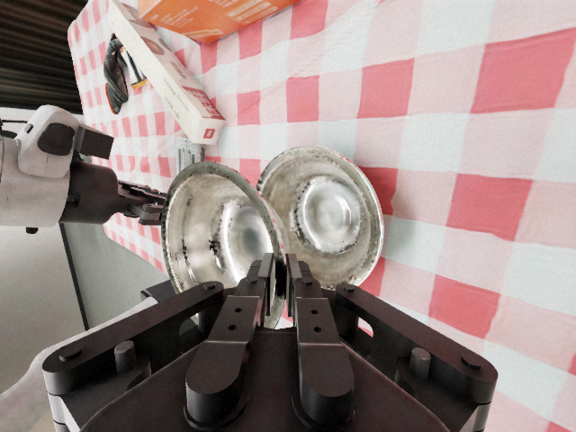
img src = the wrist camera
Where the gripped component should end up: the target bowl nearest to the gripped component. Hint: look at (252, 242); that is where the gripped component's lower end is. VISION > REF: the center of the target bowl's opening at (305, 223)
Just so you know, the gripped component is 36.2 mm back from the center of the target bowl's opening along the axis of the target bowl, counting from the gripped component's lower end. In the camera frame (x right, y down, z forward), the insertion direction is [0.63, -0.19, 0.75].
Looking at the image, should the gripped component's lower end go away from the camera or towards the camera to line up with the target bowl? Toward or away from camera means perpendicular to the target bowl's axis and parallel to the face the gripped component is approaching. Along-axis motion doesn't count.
Towards
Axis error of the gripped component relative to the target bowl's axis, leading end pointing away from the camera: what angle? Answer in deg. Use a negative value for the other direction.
5
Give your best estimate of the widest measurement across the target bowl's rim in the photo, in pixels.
137
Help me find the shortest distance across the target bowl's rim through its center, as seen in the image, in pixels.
110
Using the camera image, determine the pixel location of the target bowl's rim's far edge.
(263, 239)
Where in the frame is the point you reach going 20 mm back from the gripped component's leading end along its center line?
(235, 248)
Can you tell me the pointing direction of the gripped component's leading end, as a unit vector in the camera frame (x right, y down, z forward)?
[0.58, -0.14, 0.80]
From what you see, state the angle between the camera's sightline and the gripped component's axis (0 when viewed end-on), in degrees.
46
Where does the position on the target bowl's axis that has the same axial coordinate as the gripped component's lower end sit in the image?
(278, 233)
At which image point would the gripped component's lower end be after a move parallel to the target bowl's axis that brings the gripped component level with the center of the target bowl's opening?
(280, 232)
